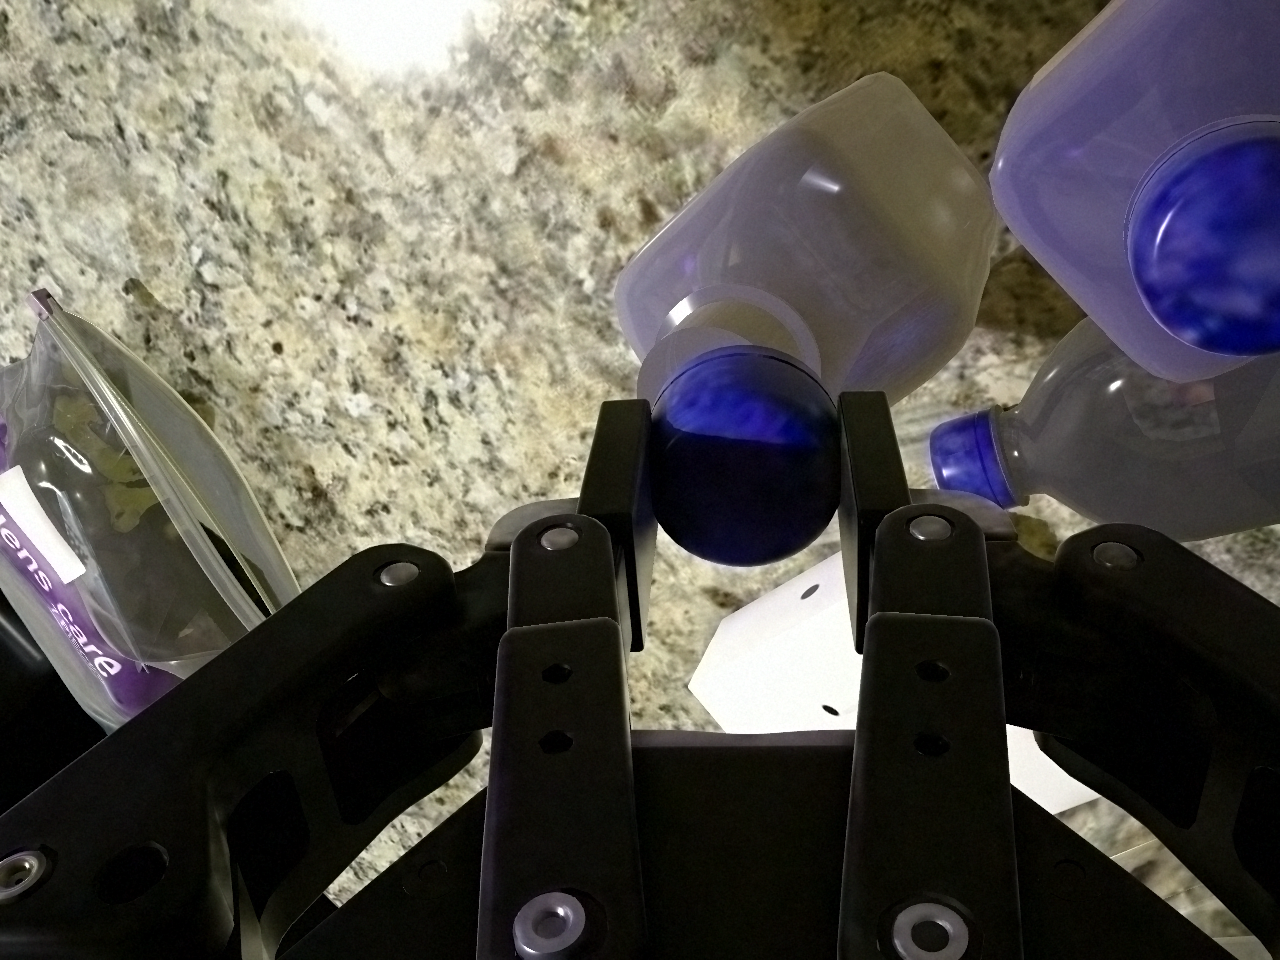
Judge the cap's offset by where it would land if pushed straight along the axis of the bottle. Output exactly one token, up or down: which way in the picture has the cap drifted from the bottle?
down
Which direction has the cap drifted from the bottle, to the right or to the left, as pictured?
It has drifted to the right.
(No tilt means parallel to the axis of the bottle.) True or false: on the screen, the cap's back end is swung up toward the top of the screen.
False
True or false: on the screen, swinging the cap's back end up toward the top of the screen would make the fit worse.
False
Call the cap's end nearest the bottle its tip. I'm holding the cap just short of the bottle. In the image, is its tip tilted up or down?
Up
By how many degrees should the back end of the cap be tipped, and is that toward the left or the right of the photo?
14°, toward the left.
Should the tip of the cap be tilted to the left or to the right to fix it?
The tip should be tilted to the right.
